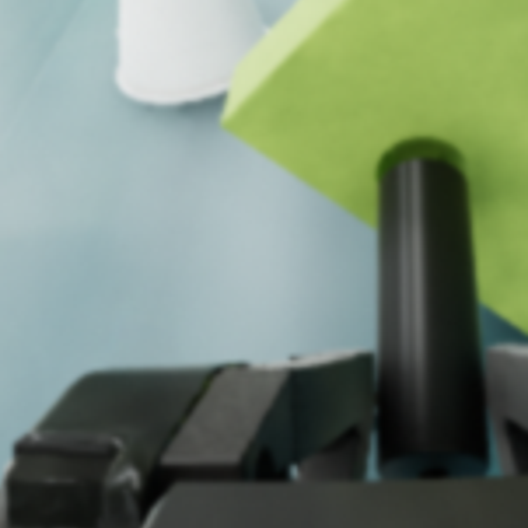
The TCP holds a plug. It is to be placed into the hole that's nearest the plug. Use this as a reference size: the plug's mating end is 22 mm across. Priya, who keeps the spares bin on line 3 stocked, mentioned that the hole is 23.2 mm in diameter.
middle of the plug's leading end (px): (423, 187)
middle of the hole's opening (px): (422, 174)
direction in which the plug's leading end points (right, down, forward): [0.00, -0.84, 0.55]
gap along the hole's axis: 8 mm
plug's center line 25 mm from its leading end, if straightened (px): (427, 262)
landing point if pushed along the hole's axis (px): (421, 167)
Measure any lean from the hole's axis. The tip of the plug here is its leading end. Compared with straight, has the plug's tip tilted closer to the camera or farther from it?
Closer to the camera.
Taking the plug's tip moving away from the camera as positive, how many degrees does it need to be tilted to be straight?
8°
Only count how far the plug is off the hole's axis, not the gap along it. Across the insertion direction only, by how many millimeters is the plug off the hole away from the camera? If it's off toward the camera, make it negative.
-2 mm
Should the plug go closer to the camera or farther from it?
Farther
